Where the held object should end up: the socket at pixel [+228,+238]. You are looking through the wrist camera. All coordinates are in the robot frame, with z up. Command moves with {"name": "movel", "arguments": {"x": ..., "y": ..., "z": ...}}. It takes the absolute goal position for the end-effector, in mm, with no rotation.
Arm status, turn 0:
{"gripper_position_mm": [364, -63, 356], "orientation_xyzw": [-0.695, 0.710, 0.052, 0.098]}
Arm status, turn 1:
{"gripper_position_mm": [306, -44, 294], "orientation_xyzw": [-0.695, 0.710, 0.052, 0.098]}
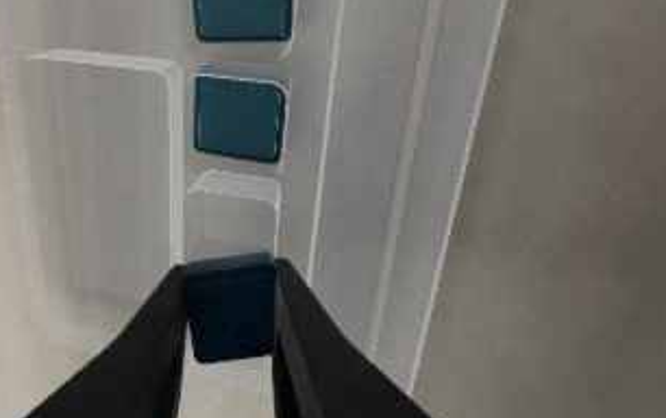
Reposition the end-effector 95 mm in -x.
{"name": "movel", "arguments": {"x": 211, "y": -44, "z": 294}}
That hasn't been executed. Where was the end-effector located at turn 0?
[364, -63, 356]
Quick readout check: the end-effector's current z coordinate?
294 mm
